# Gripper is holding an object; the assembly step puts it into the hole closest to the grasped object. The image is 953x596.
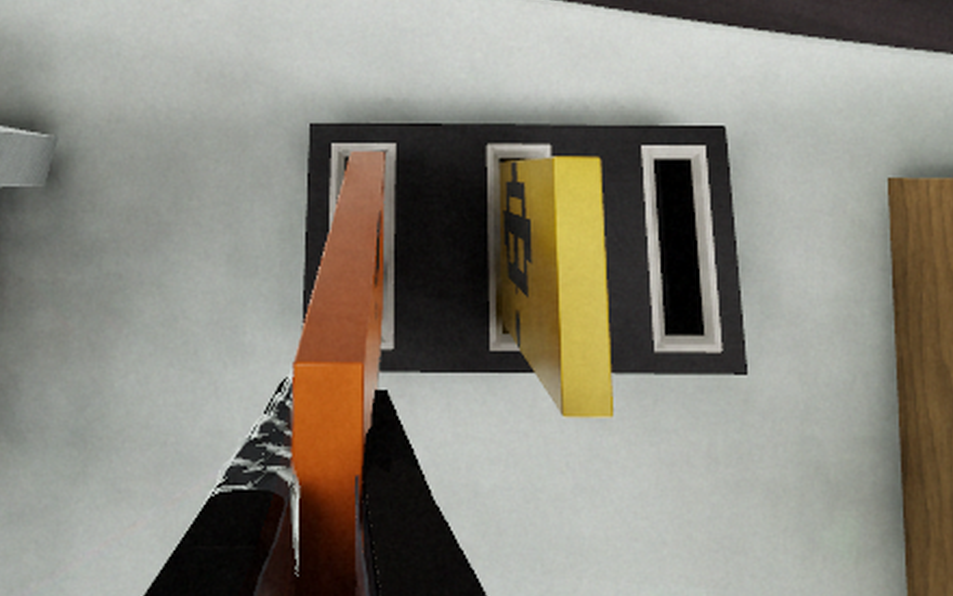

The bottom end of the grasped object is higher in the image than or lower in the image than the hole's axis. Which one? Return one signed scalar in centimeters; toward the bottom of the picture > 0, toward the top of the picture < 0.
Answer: -0.2
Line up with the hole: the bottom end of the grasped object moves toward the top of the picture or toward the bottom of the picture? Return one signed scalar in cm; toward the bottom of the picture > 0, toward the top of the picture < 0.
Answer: +0.2
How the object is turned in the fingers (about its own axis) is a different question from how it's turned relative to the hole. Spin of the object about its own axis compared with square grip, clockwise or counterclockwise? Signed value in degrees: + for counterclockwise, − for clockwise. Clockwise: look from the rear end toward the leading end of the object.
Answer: -1
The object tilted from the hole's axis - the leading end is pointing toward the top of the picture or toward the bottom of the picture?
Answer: up
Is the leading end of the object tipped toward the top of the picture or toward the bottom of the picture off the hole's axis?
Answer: up
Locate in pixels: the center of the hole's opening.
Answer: (361, 243)
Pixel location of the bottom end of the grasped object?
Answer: (366, 235)
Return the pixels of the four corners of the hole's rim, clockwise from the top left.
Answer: (339, 151), (387, 151), (384, 339), (333, 339)
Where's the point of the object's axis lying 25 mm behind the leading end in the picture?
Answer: (360, 281)
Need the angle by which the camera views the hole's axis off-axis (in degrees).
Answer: 5°
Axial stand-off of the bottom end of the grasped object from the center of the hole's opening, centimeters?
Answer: Can't tell exactly from nearly end-on: roughly 0.7 to 2.7 cm. A side view would settle it.
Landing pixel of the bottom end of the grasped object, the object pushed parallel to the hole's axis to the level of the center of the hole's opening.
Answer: (368, 232)
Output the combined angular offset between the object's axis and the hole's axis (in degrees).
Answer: 14°
